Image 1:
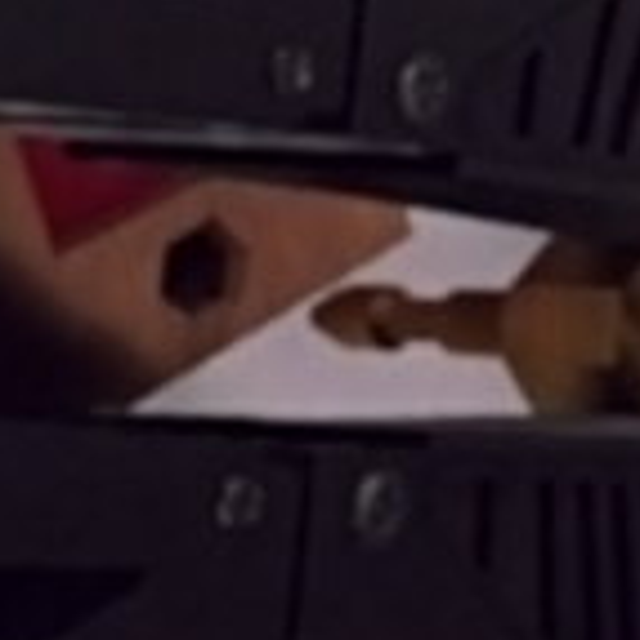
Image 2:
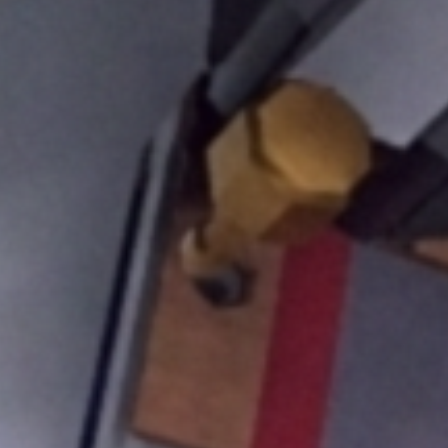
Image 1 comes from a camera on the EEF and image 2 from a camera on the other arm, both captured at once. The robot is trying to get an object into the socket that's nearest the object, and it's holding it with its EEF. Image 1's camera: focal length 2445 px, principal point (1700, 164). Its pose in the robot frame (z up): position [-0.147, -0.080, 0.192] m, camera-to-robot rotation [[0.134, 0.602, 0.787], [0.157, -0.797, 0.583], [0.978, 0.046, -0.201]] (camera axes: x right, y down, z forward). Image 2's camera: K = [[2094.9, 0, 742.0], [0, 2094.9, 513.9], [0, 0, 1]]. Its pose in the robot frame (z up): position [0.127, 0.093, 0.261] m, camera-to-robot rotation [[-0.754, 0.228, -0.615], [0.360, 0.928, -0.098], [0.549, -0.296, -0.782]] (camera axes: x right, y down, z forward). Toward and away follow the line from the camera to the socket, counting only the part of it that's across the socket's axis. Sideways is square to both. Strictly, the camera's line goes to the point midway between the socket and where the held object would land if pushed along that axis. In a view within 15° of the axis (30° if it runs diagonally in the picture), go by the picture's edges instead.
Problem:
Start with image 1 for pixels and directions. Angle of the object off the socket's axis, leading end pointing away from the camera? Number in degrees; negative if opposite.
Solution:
1

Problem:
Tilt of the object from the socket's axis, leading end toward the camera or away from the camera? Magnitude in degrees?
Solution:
Away, 1°

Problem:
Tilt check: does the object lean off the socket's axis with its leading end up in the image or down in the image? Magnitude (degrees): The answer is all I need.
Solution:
Down, 1°

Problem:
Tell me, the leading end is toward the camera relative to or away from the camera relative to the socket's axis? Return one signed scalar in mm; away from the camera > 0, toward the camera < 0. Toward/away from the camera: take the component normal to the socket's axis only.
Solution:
5.8

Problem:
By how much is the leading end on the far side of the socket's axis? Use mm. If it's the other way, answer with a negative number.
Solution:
5.8
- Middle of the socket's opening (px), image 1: (204, 274)
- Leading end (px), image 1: (317, 315)
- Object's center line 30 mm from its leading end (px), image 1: (620, 329)
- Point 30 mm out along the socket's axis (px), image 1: (513, 293)
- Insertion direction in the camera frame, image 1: [-0.98, -0.05, 0.20]
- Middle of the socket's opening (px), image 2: (221, 274)
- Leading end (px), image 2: (193, 266)
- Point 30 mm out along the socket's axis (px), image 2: (313, 175)
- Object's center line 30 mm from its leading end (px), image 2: (291, 162)
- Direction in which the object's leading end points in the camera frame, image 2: [-0.57, 0.29, 0.77]
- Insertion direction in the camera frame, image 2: [-0.55, 0.30, 0.78]
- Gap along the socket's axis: 6.5 mm
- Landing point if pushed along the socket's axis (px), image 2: (175, 286)
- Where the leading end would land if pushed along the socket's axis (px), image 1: (252, 310)
